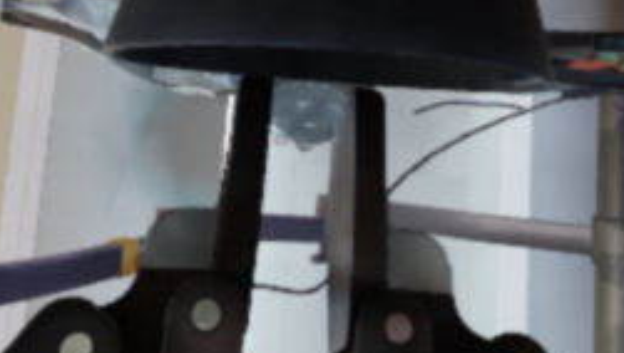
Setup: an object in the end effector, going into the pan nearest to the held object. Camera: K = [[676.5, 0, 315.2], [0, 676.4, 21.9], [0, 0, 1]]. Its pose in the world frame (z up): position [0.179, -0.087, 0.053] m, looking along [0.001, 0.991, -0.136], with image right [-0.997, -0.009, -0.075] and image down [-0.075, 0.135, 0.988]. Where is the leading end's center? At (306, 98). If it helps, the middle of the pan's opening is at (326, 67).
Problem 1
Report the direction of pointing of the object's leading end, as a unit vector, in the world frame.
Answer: [0.02, 0.43, -0.90]
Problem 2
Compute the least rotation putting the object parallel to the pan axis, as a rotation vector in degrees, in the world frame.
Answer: [-26, 1, 0]
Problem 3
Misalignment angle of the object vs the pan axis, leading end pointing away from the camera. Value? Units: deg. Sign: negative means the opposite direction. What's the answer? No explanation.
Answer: 26
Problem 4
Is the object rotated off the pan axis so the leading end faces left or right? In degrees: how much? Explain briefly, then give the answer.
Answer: Leading end at (306, 98)
10 mm back along its center line: (303, 143)
If it were straight, that would be at (302, 147)
The difference has a component of 0.9 px right
At about 4.91 px/mm, that's 0.9 / 4.91 = 0.2 mm
Its rear end leans asin(0.2 / 10) = 1° that way, so its leading end points left
Answer: Left, 1°
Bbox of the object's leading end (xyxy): [263, 77, 349, 117]
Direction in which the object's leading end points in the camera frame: [0.05, -0.83, 0.55]
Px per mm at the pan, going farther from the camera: 0.3
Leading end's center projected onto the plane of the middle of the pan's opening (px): (309, 66)
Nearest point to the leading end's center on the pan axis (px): (324, 100)
